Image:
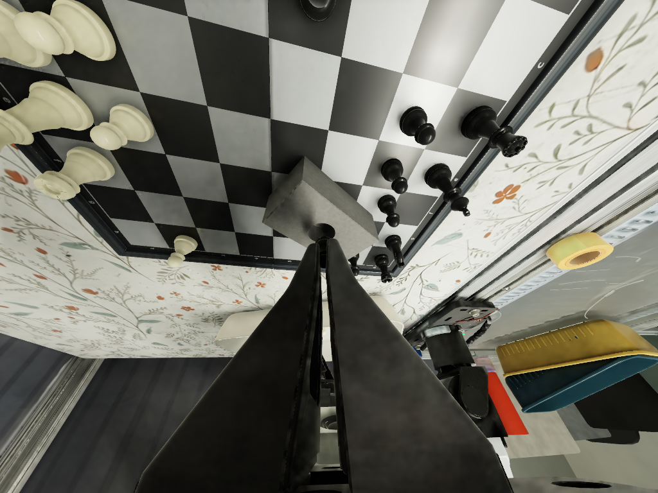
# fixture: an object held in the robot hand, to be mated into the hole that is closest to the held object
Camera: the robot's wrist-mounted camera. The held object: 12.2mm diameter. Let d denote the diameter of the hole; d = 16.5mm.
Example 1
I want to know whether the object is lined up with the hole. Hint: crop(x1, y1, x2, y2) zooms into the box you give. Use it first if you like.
crop(260, 200, 370, 310)
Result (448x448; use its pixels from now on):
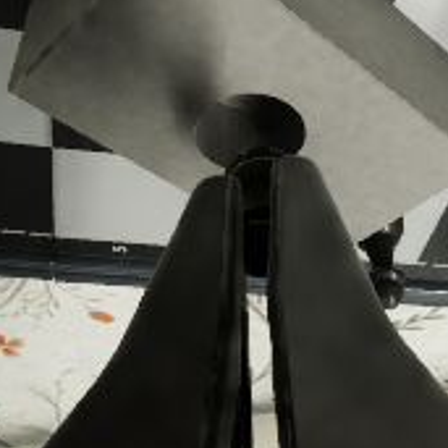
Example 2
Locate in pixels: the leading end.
[264, 187]
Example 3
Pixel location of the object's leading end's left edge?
[220, 187]
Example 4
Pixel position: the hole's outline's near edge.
[248, 93]
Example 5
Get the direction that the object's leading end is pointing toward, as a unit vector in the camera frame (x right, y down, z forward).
[-0.01, -0.36, 0.93]
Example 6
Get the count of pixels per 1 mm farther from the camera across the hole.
4.8
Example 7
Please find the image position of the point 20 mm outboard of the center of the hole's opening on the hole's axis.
[252, 242]
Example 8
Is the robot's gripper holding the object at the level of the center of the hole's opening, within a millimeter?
No
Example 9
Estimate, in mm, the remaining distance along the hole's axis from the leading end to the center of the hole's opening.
9.9 mm
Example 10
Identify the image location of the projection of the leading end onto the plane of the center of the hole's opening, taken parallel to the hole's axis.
[262, 137]
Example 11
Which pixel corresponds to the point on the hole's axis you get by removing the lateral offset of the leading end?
[251, 185]
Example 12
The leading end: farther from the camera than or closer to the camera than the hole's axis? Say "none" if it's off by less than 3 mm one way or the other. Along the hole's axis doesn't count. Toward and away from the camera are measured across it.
none
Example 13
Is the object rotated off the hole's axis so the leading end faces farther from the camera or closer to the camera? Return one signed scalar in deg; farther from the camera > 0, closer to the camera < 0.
28
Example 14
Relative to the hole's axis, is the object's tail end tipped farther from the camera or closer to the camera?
Closer
